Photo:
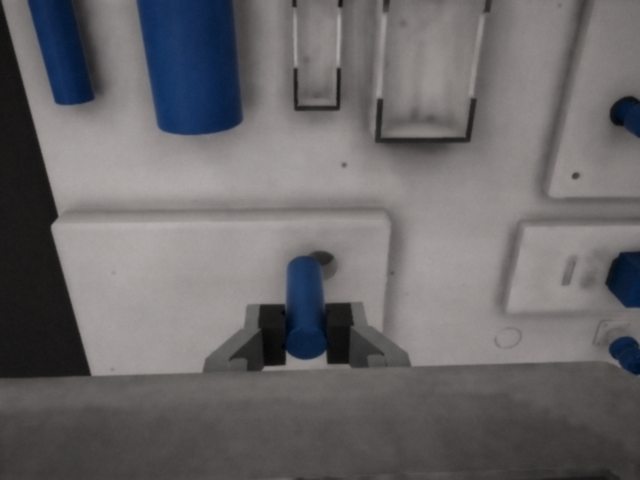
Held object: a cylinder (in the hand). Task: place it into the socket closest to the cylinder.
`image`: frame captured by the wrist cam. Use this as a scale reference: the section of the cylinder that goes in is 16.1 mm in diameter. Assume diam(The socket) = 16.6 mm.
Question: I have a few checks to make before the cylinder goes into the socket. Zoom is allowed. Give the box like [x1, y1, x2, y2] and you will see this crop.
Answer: [240, 200, 400, 360]
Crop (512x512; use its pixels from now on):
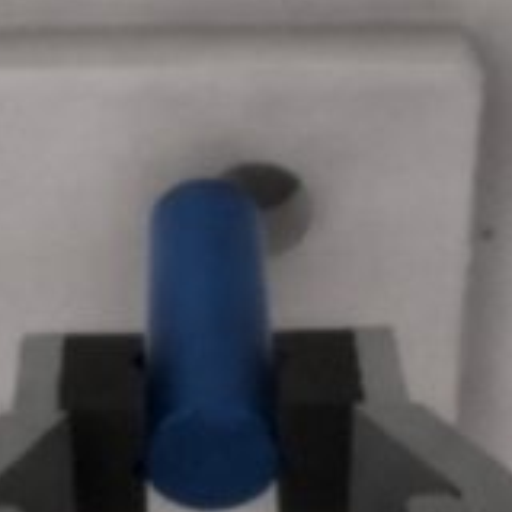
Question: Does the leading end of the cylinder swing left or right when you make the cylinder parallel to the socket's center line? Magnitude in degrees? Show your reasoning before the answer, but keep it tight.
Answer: Leading end at (205, 225)
30 mm back along its center line: (210, 357)
If it were straight, that would be at (208, 354)
The difference has a component of 1.6 px right
At about 8.01 px/mm, that's 1.6 / 8.01 = 0.2 mm
Its rear end leans asin(0.2 / 30) = 0° that way
Answer: 0°
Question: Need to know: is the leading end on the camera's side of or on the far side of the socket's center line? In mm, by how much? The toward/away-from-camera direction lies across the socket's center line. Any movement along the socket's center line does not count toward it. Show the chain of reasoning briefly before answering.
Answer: Leading end at (205, 225), socket at (254, 212)
Gap along the axis ≈ 8.6 mm
Pushed straight in, it lands at (204, 193)
Its miss has a component of 22.1 px towards the camera
Scale that way ≈ 5.84 px/mm
Offset = 22.1 / 5.84 = 3.8 mm
Answer: Camera's side, 3.8 mm
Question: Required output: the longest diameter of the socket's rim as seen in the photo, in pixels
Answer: 115 px
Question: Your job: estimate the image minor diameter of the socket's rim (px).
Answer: 97 px
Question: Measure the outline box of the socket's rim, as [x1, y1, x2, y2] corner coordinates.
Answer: [197, 163, 311, 260]
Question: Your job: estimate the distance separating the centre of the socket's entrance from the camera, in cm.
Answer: 24.5 cm
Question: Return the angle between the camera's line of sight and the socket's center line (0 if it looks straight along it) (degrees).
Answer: 32°
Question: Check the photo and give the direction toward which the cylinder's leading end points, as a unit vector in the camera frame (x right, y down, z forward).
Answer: [-0.05, -0.50, 0.86]
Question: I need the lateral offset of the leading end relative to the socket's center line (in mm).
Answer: 8.1 mm
